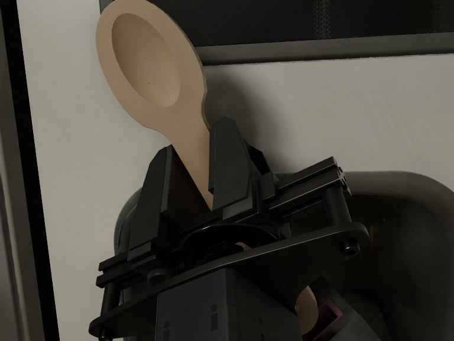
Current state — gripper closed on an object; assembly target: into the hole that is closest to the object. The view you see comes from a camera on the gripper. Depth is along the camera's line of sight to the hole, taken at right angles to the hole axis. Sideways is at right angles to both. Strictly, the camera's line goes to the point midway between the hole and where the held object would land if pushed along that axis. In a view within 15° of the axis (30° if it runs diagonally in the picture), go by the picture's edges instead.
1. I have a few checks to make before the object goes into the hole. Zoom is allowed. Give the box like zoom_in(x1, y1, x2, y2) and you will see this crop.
zoom_in(250, 231, 360, 341)
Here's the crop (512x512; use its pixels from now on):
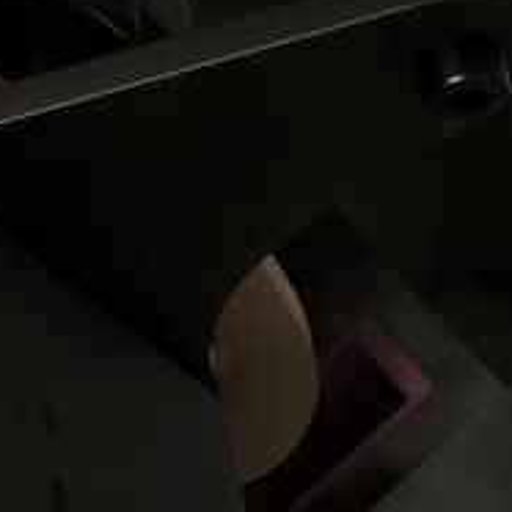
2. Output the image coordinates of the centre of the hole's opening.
(289,451)
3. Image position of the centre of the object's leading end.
(247,458)
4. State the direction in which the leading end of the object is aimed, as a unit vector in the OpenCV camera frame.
[0.49, 0.86, 0.15]
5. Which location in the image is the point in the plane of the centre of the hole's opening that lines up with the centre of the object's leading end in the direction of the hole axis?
(282,495)
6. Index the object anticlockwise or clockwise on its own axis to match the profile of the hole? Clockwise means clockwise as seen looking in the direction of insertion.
anticlockwise
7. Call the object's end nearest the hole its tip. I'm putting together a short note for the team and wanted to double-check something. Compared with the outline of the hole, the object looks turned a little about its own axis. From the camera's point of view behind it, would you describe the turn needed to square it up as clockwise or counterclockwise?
Counterclockwise
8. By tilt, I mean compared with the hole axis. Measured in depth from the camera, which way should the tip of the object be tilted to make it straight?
Away from the camera
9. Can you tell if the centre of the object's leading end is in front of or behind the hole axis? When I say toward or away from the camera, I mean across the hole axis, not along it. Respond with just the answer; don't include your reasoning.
in front
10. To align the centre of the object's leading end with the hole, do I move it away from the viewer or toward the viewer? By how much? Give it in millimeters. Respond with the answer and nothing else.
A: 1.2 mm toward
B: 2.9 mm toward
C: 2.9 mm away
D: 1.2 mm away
C
